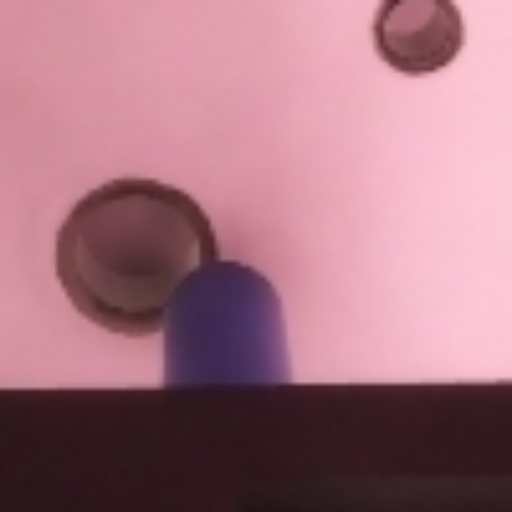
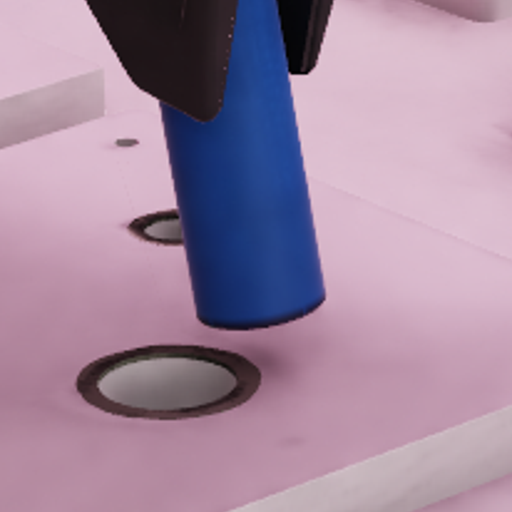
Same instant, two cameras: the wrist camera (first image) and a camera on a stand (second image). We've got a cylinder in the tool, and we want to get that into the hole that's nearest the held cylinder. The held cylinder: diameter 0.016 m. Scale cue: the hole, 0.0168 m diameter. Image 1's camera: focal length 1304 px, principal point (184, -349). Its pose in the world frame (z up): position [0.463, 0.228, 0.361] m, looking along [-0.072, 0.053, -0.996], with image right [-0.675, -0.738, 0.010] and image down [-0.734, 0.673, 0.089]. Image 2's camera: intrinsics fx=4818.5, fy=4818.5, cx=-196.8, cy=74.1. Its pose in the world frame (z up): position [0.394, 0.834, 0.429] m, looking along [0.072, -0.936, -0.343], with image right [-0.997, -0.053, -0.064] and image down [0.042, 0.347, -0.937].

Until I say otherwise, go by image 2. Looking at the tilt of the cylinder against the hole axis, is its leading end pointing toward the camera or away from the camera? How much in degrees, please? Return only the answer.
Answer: Toward, 5 deg
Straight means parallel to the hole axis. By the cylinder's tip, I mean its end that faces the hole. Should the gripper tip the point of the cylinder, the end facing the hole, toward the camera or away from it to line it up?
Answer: Away from it
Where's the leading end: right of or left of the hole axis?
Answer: Right
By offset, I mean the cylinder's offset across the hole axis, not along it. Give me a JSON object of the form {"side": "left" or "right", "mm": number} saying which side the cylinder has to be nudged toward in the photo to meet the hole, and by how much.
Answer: {"side": "left", "mm": 11.8}
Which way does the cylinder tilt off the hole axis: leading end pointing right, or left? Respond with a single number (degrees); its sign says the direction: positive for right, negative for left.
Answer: 7
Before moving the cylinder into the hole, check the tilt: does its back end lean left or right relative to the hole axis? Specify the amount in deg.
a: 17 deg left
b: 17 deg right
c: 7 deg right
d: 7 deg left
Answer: d
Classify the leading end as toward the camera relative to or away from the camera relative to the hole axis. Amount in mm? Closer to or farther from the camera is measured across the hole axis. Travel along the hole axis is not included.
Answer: Away, 5.2 mm
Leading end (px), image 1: (224, 321)
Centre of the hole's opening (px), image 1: (137, 255)
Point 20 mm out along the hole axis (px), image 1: (132, 346)
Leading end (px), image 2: (262, 309)
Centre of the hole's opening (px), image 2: (167, 380)
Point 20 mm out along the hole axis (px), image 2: (161, 228)
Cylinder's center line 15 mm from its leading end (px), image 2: (241, 192)
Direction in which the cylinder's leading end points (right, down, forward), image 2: [0.19, 0.95, 0.24]
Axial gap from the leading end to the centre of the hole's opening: 6.7 mm
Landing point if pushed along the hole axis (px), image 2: (263, 360)
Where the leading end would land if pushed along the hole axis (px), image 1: (222, 291)
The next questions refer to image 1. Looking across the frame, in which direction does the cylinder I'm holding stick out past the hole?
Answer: To the right.
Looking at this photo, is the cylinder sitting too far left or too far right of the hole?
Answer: It's sitting too far right.
